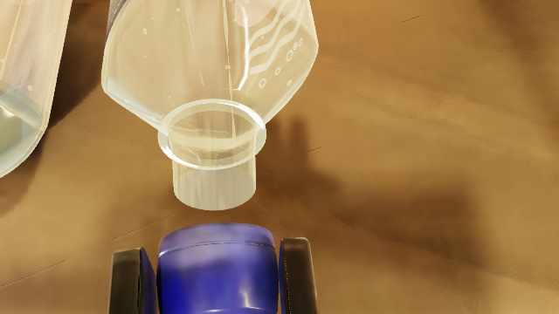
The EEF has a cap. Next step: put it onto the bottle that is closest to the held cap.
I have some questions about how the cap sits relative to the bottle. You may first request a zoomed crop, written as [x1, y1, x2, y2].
[110, 94, 330, 314]
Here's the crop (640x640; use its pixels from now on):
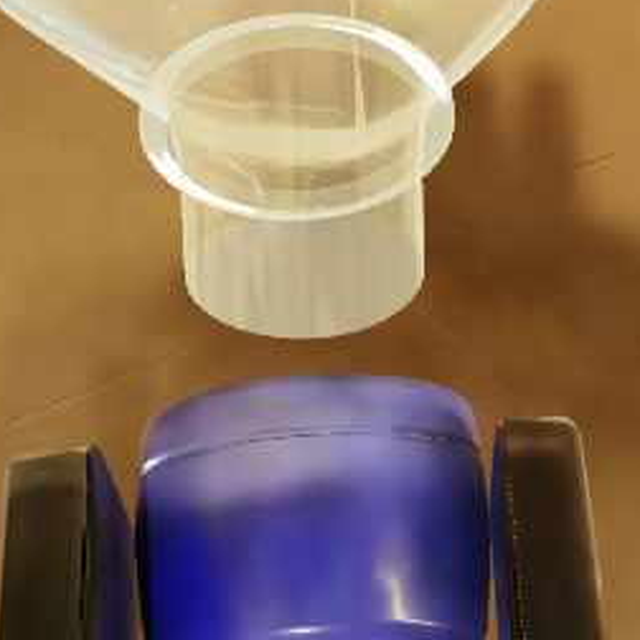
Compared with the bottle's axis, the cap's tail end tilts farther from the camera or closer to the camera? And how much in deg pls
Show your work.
If it were straight, the cap would be seen about 62° from end-on
It's seen about 75° from end-on
Its tail end leans 75 - 62 = 13° farther from the camera, so its leading end points closer to the camera
So: farther, 13 deg
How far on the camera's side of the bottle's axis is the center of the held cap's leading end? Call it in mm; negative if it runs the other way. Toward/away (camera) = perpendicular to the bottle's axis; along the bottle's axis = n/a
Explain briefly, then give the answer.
Leading end at (309, 419), bottle at (306, 276)
Gap along the axis ≈ 14.3 mm
Pushed straight on, it lands at (303, 287)
Its miss has a component of 10.5 px farther from the camera
Scale that way ≈ 5.73 px/mm
Offset = 10.5 / 5.73 = 1.8 mm
So: -1.8
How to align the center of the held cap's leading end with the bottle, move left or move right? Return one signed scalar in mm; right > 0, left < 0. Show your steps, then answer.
Leading end at (309, 419), bottle at (306, 276)
Gap along the axis ≈ 14.3 mm
Pushed straight on, it lands at (303, 287)
Its miss has a component of 3.5 px left
Scale that way ≈ 10.5 px/mm
Offset = 3.5 / 10.5 = 0.3 mm
So: 0.3
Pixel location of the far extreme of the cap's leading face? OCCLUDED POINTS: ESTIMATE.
(311, 457)
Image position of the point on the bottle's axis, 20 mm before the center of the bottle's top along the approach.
(315, 466)
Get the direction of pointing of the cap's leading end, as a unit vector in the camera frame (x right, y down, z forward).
[-0.09, -0.92, 0.39]
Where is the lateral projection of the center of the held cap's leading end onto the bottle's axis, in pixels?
(313, 409)
